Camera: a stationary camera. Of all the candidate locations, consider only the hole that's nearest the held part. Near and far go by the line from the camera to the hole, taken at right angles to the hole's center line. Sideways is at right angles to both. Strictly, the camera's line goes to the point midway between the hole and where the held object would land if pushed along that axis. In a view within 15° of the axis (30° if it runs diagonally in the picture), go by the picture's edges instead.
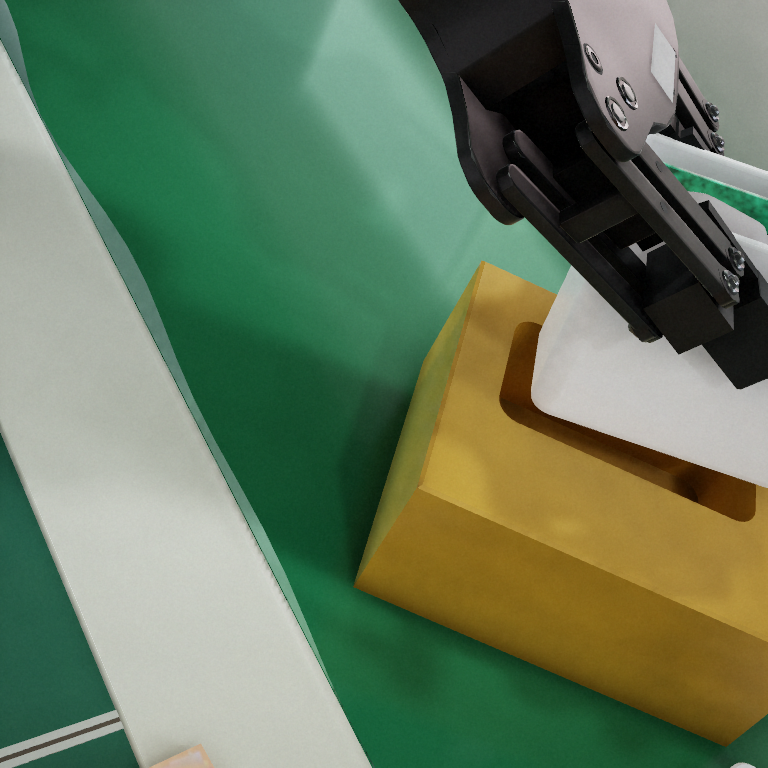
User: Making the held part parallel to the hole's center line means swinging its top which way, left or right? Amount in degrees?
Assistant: 7° right

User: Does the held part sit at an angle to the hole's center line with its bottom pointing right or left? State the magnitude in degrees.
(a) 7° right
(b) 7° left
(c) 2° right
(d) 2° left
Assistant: a

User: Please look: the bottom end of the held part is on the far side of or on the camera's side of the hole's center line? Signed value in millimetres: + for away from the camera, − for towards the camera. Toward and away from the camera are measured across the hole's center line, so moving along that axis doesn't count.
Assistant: 2.2

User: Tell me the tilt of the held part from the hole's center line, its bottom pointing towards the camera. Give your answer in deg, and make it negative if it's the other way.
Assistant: 1

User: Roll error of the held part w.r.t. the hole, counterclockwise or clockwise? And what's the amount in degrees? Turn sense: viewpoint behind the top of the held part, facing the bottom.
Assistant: 1° counterclockwise

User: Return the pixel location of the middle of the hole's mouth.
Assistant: (633, 418)

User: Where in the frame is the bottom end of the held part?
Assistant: (657, 409)

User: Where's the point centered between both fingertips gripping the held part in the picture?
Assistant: (759, 308)

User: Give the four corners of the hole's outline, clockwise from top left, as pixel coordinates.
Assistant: (518, 314), (756, 423), (755, 529), (495, 412)

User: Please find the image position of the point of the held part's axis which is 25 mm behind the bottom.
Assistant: (706, 326)

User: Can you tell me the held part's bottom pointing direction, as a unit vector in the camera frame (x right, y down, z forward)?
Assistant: [-0.27, 0.71, 0.65]

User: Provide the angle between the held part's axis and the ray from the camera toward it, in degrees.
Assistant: 53

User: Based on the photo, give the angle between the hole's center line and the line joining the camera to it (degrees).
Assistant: 51

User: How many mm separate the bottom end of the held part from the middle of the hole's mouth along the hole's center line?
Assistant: 4.6 mm

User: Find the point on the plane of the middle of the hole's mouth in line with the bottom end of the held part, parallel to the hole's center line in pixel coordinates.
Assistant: (647, 421)

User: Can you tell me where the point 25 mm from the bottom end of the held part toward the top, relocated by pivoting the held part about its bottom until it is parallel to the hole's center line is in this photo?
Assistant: (717, 335)
